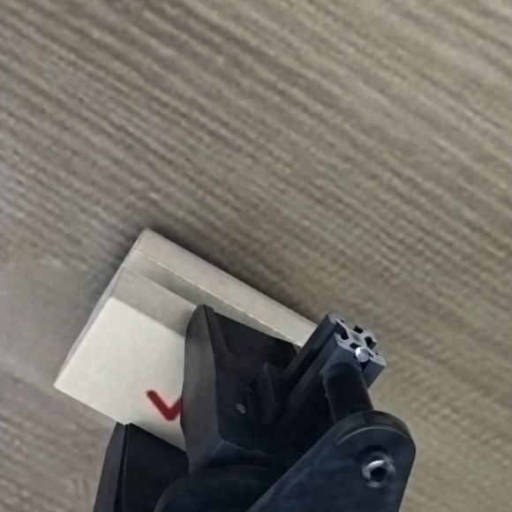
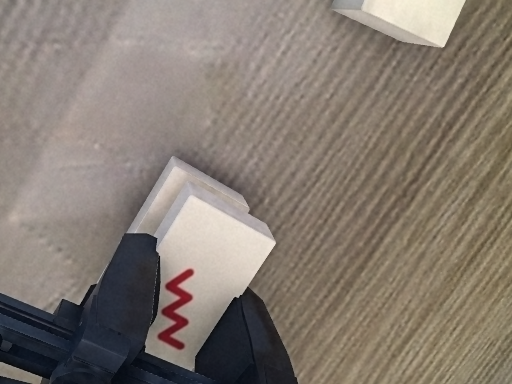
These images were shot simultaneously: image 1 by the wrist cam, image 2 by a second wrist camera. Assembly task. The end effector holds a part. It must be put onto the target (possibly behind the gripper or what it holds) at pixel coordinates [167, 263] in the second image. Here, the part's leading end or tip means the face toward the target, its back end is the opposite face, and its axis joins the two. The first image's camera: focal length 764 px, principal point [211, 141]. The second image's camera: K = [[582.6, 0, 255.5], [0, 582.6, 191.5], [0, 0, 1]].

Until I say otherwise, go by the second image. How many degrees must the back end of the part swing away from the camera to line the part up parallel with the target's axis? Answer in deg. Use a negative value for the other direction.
-1

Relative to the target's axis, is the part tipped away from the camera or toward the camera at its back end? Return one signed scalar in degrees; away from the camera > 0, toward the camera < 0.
1

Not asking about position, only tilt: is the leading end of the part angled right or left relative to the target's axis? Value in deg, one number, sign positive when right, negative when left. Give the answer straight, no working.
1

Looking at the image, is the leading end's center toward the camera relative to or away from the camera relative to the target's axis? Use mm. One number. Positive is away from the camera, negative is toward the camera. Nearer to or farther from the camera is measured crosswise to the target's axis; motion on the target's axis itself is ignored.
0.7

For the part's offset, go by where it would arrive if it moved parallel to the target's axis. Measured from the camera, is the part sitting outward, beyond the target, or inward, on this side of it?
Outward

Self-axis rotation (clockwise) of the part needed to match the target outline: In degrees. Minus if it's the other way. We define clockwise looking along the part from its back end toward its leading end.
0
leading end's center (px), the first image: [201, 366]
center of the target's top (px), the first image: [206, 347]
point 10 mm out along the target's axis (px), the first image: [201, 370]
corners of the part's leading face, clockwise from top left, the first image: [123, 263], [336, 383], [273, 462], [69, 350]
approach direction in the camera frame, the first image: [0.12, -0.31, 0.94]
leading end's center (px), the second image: [178, 280]
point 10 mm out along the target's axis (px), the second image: [169, 275]
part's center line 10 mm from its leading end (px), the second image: [180, 295]
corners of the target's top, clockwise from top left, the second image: [174, 164], [253, 208], [162, 352], [82, 318]
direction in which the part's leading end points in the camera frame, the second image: [-0.17, -0.30, 0.94]
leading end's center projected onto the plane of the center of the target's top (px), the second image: [176, 264]
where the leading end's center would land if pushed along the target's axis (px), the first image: [207, 338]

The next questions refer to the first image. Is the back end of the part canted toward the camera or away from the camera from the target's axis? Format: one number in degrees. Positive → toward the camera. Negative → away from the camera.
-1
